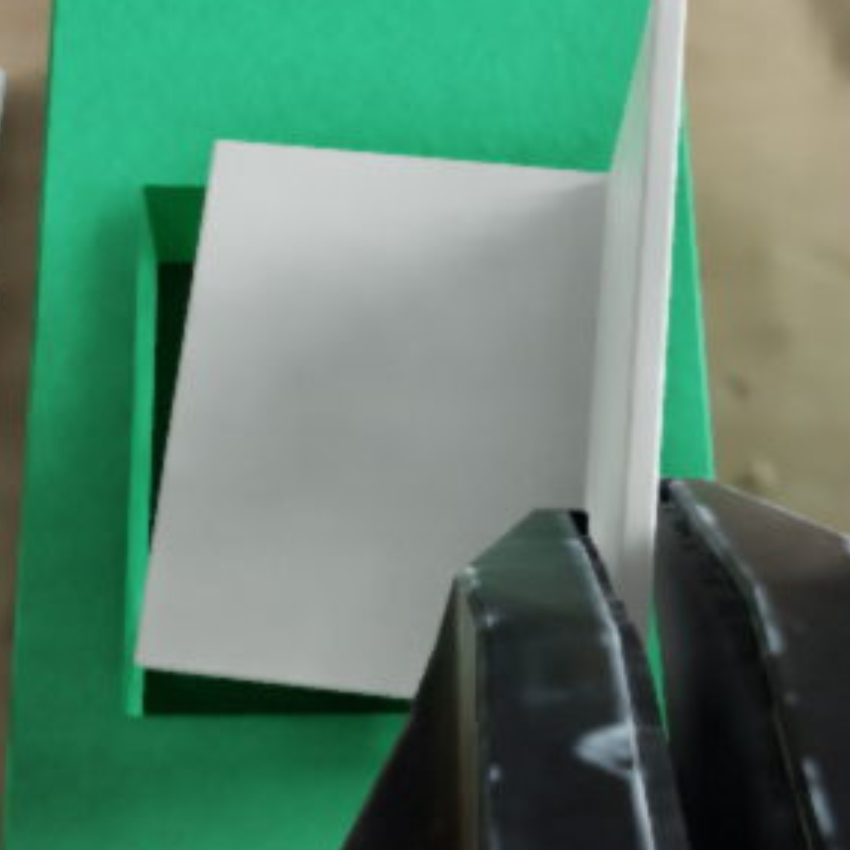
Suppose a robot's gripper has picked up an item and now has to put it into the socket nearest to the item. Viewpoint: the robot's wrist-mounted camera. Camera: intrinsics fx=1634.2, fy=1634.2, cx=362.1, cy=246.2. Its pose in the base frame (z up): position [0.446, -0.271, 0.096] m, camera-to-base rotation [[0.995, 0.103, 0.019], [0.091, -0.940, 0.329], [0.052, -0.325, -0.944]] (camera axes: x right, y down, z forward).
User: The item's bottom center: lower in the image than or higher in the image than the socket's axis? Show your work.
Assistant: Bottom at (393, 415), socket at (350, 436)
Gap along the axis ≈ 4.6 mm
Pushed straight in, it lands at (390, 428)
Its miss has a component of 8.7 px up in the image
Scale that way ≈ 12.26 px/mm
Offset = 8.7 / 12.26 = 0.7 mm
Answer: higher
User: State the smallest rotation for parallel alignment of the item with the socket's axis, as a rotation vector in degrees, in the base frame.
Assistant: [-1, 6, 0]
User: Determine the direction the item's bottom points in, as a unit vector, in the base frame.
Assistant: [0.10, 0.01, -0.99]
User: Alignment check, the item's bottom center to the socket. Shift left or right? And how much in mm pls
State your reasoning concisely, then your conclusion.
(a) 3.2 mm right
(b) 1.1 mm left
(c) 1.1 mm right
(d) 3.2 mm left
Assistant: Bottom at (393, 415), socket at (350, 436)
Gap along the axis ≈ 4.6 mm
Pushed straight in, it lands at (390, 428)
Its miss has a component of 39.6 px right
Scale that way ≈ 12.46 px/mm
Offset = 39.6 / 12.46 = 3.2 mm
Answer: d
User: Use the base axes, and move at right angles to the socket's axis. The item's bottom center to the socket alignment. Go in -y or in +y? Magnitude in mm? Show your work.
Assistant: Move right ≈ -3.2 mm, along [1.00, 0.09, 0.00]
Move down in the image ≈ 0.7 mm, along [0.09, -1.00, 0.00]
y: -3.2 × 0.09 + 0.7 × -1.0 = -1.0 mm
Answer: 1.0 mm -y
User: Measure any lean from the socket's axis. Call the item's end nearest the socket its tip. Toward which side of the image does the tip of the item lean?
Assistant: Right
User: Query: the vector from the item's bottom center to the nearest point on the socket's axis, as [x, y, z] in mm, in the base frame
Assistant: [-3.1, -1.0, 0.0]
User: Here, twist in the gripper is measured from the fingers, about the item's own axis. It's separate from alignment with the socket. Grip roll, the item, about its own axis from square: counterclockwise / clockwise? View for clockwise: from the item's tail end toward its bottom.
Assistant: clockwise
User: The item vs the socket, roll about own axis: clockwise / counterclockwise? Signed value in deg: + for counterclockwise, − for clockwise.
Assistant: -7
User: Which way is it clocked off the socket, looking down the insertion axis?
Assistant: Clockwise
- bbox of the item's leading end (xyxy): [136, 147, 631, 720]
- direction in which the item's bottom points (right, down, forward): [0.05, 0.32, 0.94]
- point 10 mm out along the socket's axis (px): (356, 407)
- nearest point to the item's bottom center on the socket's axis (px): (353, 424)
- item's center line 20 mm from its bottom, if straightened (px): (415, 346)
